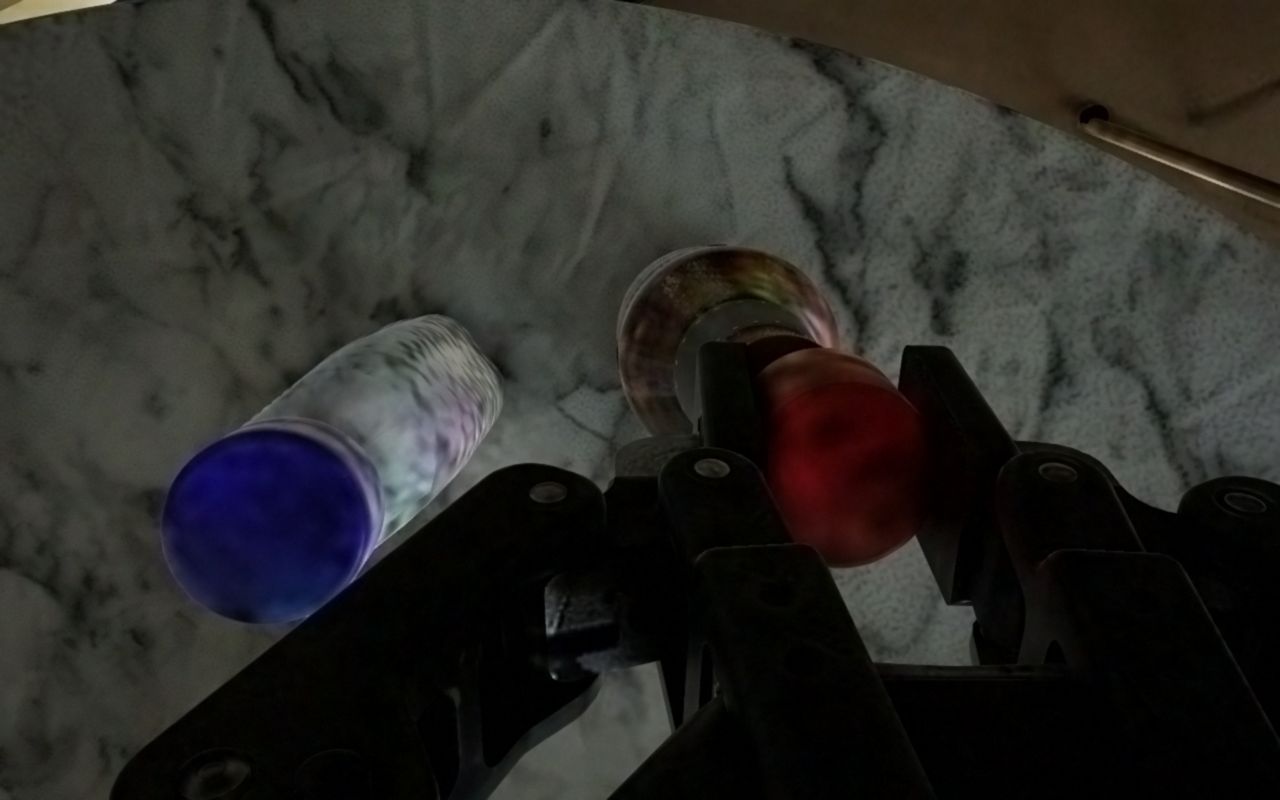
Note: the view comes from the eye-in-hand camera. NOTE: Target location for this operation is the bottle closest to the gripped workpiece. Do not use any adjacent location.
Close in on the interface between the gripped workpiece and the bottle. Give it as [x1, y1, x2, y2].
[620, 250, 950, 580]
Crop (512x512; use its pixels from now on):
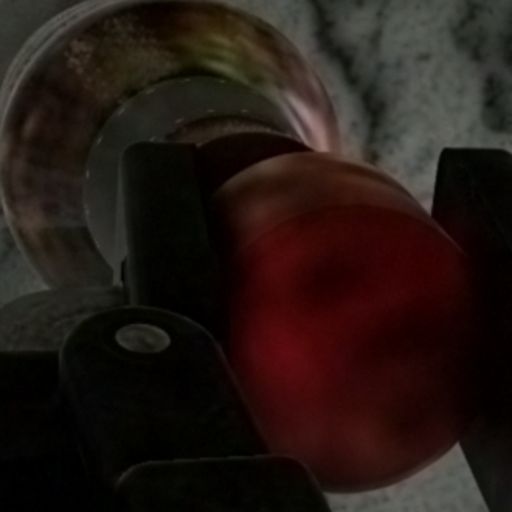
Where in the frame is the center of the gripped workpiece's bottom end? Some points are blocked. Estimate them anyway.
(306, 283)
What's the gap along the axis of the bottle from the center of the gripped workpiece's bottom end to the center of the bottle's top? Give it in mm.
Hard to tell from nearly end-on: probably 0 to 6 mm. A side view would help.
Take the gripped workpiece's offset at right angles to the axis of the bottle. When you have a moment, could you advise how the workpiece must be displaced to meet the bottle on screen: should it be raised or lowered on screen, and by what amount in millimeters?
Raised, 4 mm
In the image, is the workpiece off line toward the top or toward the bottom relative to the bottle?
Toward the bottom
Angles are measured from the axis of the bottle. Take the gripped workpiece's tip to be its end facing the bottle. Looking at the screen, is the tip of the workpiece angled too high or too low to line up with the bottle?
Too high
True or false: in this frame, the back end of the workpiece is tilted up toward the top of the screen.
False
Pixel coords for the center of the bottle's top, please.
(252, 240)
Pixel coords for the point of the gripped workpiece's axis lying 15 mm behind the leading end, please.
(338, 328)
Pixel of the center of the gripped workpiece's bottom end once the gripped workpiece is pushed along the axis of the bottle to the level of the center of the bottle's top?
(301, 278)
